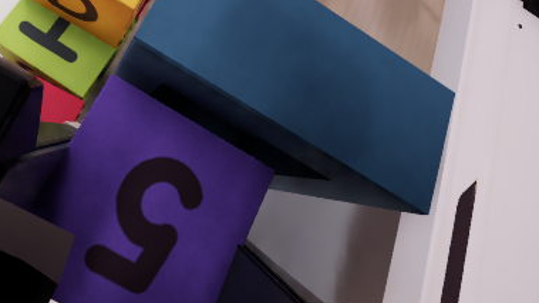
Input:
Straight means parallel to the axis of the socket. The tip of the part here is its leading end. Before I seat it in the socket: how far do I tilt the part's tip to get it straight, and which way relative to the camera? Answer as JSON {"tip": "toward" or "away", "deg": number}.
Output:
{"tip": "away", "deg": 4}
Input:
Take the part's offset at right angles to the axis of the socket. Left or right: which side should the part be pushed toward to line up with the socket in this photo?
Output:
right
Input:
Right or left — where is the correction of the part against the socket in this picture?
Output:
Right
